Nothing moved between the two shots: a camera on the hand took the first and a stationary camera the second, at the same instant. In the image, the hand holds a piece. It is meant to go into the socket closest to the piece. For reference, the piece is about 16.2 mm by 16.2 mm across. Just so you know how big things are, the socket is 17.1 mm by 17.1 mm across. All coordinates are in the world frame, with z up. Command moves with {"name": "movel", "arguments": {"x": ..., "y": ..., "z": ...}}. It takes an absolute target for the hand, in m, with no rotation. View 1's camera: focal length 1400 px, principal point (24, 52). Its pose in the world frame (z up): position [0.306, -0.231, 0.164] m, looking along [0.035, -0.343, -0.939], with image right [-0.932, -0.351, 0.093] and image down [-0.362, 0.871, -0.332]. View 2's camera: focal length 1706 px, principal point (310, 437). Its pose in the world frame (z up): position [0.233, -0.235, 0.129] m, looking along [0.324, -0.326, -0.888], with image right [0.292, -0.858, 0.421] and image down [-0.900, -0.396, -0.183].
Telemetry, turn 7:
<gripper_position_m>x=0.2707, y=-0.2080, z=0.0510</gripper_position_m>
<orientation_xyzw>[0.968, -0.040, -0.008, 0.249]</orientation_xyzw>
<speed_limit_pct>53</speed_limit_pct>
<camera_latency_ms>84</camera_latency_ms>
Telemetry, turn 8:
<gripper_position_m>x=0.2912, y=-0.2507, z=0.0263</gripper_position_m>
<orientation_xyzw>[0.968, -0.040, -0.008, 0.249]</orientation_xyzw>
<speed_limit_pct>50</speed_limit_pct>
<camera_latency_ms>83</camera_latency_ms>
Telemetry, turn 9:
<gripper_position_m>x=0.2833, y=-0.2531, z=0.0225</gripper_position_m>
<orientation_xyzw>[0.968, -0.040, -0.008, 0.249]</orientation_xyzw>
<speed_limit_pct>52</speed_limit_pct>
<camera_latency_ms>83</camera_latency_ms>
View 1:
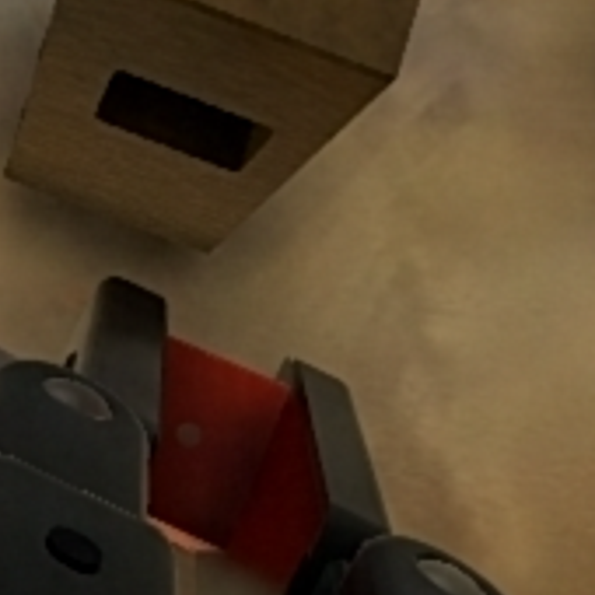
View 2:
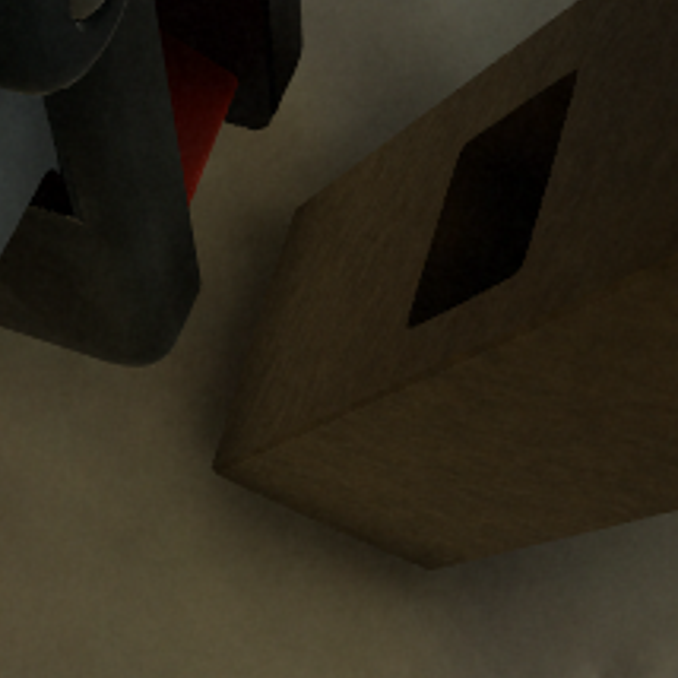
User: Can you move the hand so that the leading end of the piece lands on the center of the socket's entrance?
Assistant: {"name": "movel", "arguments": {"x": 0.2950, "y": -0.2756, "z": 0.0230}}

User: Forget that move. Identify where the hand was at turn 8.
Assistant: x=0.2912, y=-0.2507, z=0.0263

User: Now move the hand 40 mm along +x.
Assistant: {"name": "movel", "arguments": {"x": 0.3233, "y": -0.2531, "z": 0.0225}}
